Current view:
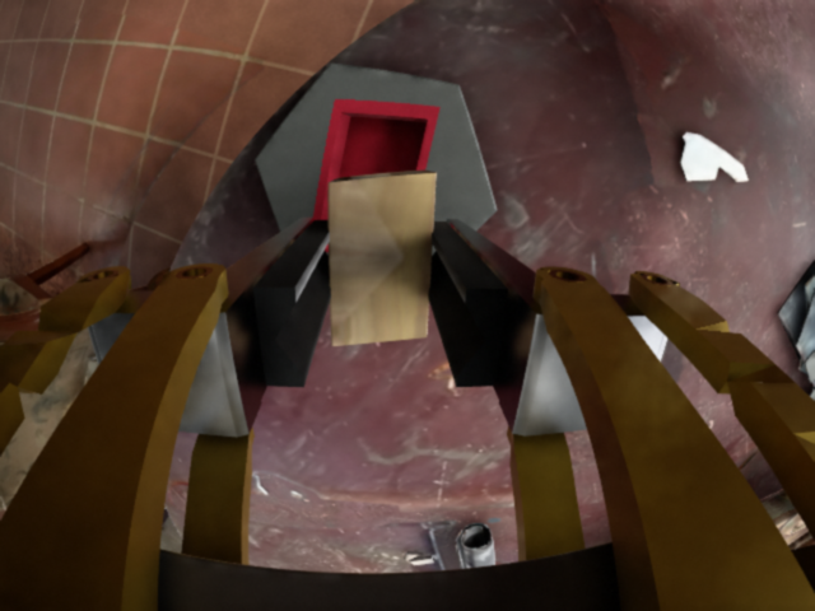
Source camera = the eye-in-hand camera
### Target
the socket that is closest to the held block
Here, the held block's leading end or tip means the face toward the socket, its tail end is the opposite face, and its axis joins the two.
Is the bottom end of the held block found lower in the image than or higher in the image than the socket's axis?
lower
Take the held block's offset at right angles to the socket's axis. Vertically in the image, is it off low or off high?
Low
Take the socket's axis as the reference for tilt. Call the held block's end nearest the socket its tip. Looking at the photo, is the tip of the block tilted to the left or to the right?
To the left.
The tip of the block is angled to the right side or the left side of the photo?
It is angled to the left side.
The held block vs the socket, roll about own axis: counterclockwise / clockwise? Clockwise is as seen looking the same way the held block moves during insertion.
counterclockwise
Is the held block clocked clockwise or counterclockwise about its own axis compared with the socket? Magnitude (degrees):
counterclockwise, 10°
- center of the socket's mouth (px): (369, 180)
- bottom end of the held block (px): (380, 243)
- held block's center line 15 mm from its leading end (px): (380, 253)
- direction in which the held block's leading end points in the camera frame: [-0.07, -0.36, 0.93]
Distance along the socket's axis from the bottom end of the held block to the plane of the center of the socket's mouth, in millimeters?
Hard to tell when looking along the axis: about 14 to 31 mm. A side view would help.
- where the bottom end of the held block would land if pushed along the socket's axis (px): (391, 230)
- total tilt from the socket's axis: 10°
